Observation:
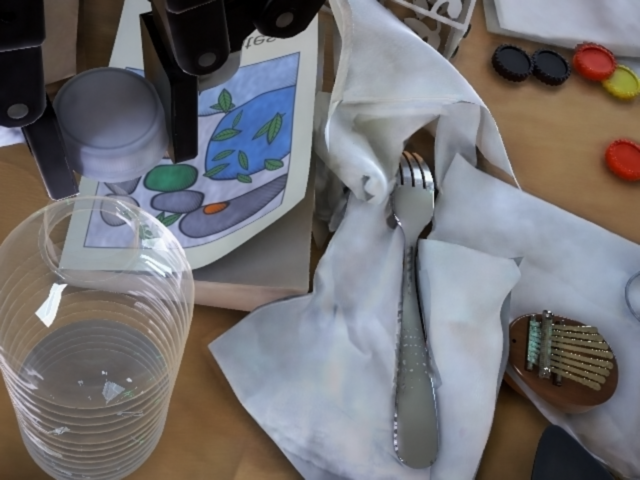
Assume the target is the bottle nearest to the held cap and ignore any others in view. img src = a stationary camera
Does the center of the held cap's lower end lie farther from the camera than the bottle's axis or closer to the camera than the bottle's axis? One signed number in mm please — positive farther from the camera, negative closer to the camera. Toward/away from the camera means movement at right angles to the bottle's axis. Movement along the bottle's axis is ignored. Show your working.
Bottom at (113, 135), bottle at (92, 236)
Gap along the axis ≈ 20.5 mm
Pushed straight on, it lands at (112, 179)
Its miss has a component of 57.7 px farther from the camera
Scale that way ≈ 3.11 px/mm
Offset = 57.7 / 3.11 = 18.6 mm
So: 18.6
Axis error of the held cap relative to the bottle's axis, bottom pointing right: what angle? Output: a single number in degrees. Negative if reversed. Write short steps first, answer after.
Bottom at (113, 135)
10 mm back along its center line: (109, 112)
If it were straight, that would be at (114, 111)
The difference has a component of 4.9 px left
At about 4.22 px/mm, that's 4.9 / 4.22 = 1.2 mm
Its back end leans asin(1.2 / 10) = 7° that way, so its bottom points right
So: 7
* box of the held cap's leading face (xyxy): [56, 91, 169, 183]
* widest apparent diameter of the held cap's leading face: 113 px
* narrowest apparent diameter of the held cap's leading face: 91 px
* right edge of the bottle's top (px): (145, 237)
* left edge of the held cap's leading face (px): (56, 136)
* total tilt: 7°
